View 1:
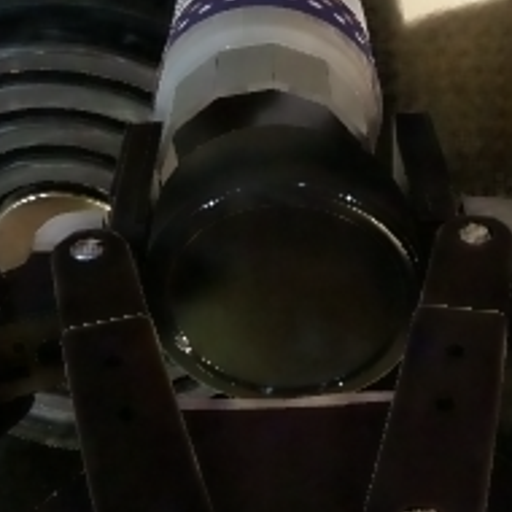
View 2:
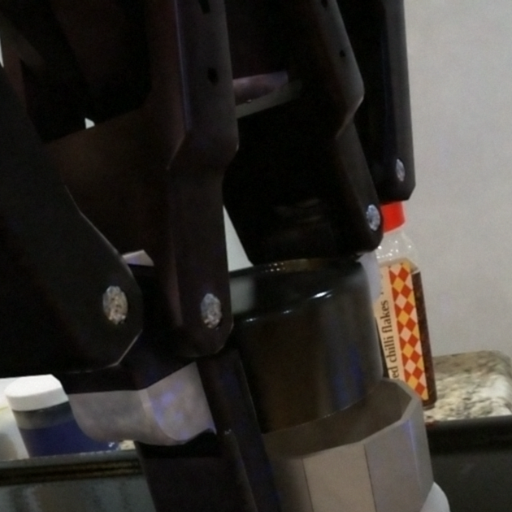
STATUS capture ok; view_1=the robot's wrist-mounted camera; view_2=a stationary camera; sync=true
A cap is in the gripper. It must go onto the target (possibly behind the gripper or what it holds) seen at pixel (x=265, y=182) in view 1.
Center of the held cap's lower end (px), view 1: (280, 235)
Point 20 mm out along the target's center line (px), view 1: (264, 247)
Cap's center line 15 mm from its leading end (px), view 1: (282, 285)
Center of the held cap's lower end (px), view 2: (261, 395)
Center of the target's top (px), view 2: (310, 413)
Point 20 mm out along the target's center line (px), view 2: (289, 309)
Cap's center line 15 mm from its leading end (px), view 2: (245, 319)
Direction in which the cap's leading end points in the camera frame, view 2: [0.23, 0.91, 0.34]
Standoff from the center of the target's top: 4.5 mm
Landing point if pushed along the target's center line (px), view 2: (266, 418)
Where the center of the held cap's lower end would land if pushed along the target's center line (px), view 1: (280, 221)
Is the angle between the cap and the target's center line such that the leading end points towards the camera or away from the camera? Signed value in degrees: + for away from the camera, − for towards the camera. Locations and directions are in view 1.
1
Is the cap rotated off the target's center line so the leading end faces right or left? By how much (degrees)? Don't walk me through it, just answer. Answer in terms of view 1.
0 deg
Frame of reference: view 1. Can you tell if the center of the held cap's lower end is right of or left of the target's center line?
Right
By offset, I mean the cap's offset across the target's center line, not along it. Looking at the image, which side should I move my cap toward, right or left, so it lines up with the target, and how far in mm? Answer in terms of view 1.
Left, 2.7 mm
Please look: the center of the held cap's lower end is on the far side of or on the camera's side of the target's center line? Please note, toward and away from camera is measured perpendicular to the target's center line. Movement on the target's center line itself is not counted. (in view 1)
Far side
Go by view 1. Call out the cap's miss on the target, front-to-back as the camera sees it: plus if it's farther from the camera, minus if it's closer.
+8.0 mm
